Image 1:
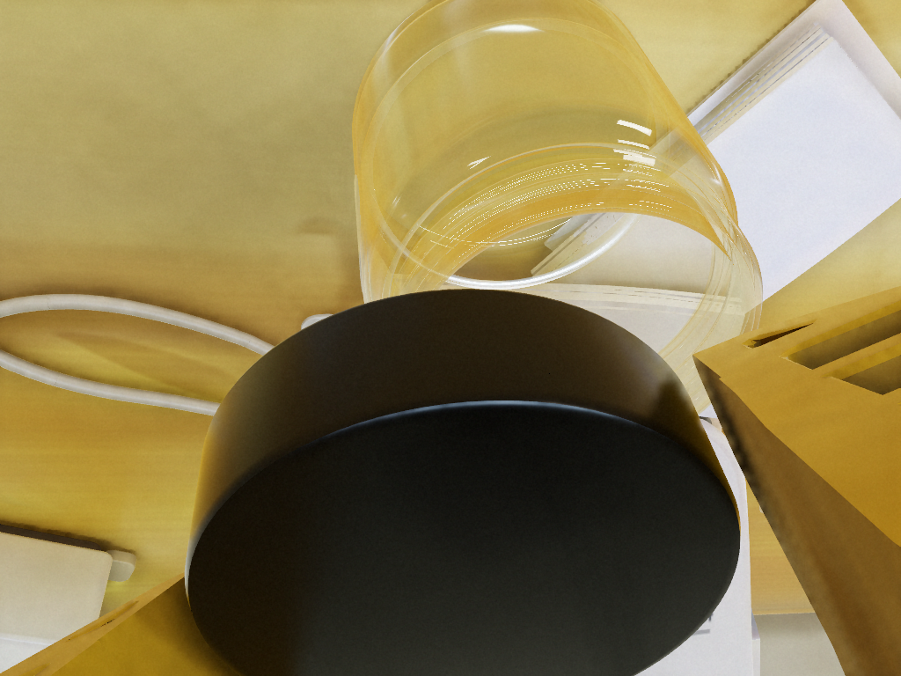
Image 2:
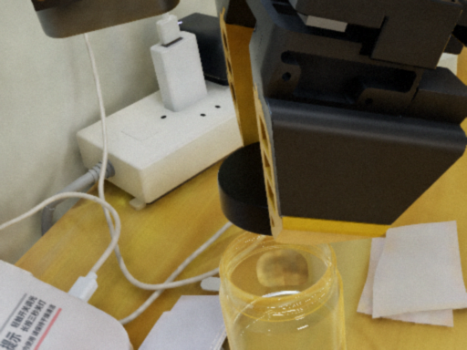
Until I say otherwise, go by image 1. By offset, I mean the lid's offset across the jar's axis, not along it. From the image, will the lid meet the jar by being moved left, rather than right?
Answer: No
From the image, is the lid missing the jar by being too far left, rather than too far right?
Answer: Yes
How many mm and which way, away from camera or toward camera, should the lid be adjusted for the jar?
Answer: 4.4 mm away from the camera.
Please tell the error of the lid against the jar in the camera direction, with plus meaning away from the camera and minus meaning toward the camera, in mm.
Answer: -4.4 mm
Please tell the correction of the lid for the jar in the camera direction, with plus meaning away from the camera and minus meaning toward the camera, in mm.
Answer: +4.4 mm
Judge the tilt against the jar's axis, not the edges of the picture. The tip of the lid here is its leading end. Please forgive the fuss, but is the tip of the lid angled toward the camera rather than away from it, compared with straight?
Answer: No
